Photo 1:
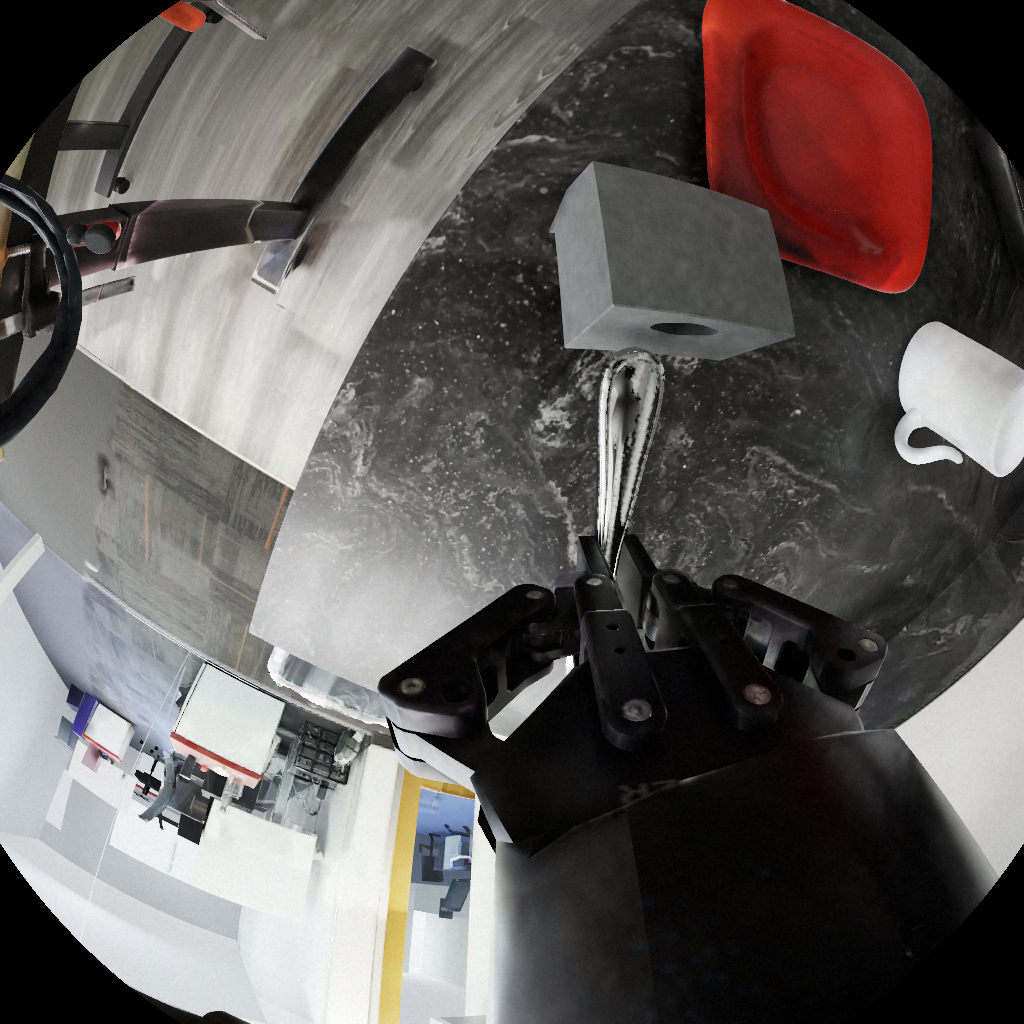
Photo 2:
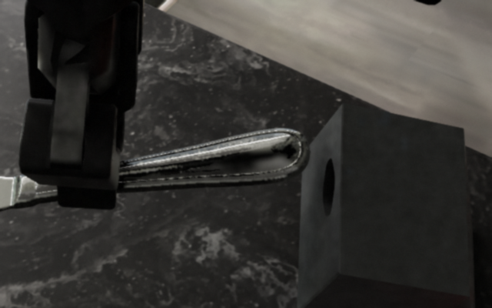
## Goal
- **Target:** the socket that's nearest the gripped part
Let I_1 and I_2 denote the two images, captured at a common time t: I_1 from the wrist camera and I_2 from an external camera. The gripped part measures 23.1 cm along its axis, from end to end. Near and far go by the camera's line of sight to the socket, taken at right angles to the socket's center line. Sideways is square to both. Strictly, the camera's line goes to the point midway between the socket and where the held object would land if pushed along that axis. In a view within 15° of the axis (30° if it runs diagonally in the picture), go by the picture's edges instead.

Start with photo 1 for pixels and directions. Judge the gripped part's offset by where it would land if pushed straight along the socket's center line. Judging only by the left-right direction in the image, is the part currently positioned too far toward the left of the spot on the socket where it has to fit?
Yes
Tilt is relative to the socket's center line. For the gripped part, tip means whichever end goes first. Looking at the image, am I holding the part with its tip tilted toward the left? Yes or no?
No
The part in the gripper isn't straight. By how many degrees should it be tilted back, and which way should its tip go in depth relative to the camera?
30°, tip away from the camera
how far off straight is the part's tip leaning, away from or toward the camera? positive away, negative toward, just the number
-30°
